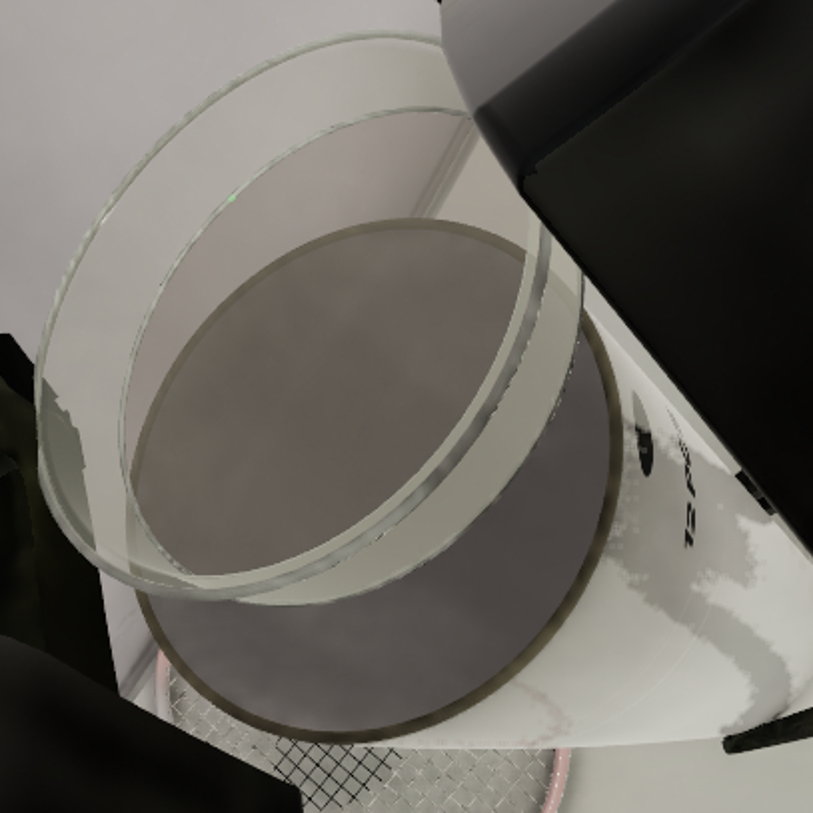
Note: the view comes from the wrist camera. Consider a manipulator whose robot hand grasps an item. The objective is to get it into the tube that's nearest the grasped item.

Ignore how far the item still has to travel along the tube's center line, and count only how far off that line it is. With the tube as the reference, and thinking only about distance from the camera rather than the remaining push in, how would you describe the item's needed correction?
Closer to the camera
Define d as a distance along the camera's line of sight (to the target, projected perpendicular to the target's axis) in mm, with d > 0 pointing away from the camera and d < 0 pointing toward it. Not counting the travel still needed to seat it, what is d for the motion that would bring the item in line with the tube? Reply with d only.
-3.8
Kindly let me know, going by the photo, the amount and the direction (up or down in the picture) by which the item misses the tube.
Up, 11.5 mm
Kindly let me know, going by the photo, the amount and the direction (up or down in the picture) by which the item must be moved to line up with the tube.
Down, 11.5 mm
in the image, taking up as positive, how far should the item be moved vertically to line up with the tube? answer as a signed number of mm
-11.5 mm
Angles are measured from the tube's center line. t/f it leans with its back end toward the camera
false
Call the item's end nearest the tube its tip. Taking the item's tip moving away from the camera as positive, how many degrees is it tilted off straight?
-6°
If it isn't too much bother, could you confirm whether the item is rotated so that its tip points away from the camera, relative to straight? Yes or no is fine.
No
